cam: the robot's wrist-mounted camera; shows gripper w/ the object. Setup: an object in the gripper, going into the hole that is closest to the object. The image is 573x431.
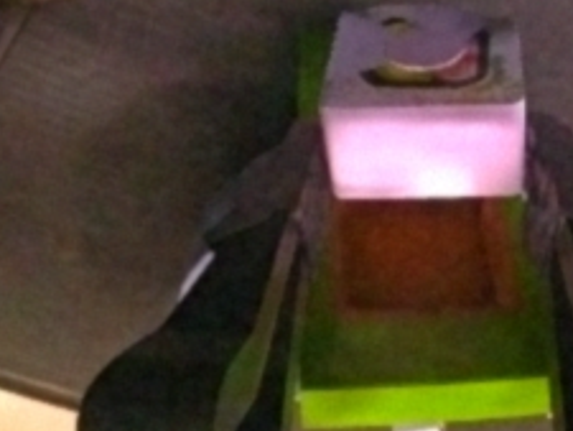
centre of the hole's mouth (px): (420, 239)
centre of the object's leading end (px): (430, 137)
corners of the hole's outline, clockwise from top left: (336, 181), (485, 178), (515, 303), (344, 311)
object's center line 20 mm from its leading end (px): (425, 57)
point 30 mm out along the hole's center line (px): (432, 147)
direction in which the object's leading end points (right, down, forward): [0.07, 0.82, 0.57]
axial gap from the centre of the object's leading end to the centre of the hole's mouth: 33.1 mm
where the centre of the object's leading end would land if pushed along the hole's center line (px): (418, 239)
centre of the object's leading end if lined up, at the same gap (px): (433, 137)
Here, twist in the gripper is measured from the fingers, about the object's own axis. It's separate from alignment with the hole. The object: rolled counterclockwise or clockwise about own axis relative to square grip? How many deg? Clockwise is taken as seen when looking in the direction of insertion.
clockwise, 3 degrees
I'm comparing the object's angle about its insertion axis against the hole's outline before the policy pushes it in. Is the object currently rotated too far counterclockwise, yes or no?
No.
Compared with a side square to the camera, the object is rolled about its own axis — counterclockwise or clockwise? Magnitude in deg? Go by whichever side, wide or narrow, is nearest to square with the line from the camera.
clockwise, 5 degrees
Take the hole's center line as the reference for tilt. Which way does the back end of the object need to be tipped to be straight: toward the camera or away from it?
The back end needs to be tipped toward the camera.
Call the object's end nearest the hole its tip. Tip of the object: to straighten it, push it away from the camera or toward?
Away
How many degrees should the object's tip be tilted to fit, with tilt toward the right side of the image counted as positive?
-9°
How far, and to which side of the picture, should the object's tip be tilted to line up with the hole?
9° to the left
